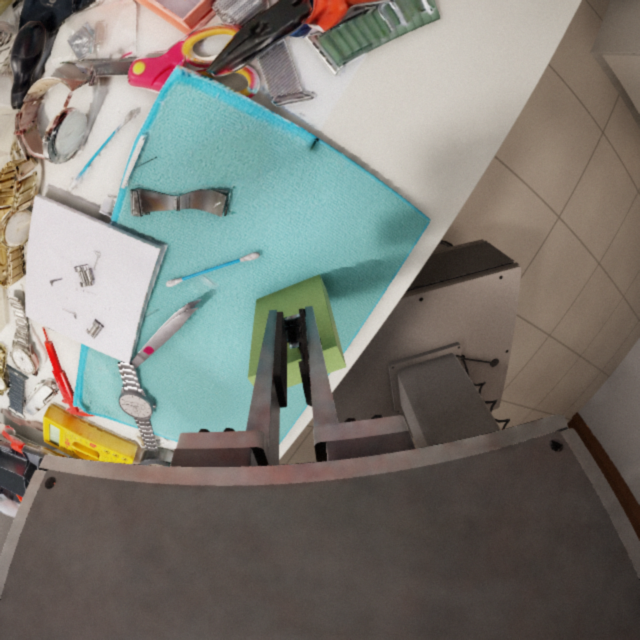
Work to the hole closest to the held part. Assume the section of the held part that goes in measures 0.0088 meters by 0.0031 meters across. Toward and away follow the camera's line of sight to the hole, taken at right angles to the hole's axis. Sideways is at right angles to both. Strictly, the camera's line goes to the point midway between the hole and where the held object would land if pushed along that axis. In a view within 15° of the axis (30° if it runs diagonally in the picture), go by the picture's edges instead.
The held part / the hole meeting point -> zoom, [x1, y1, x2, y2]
[250, 290, 350, 390]
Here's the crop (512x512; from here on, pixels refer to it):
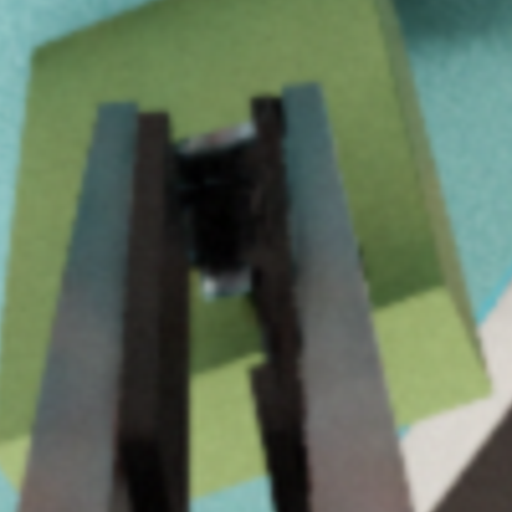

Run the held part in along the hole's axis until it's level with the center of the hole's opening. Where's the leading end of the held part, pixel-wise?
[261, 324]

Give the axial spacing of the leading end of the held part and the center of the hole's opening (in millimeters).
5

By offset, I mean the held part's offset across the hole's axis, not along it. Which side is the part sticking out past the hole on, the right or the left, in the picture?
left

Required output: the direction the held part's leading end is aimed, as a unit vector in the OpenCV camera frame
[0.19, 0.81, 0.56]

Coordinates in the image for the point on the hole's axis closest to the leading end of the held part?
[283, 251]

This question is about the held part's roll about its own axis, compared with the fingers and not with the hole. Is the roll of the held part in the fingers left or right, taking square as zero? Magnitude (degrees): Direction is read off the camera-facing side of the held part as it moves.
6 deg right

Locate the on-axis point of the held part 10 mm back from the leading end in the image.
[217, 210]

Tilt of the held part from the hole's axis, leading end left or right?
Left

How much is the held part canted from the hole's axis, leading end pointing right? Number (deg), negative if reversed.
-10

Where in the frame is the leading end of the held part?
[240, 287]

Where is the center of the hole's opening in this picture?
[303, 288]

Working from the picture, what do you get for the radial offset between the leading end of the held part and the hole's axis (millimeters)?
6
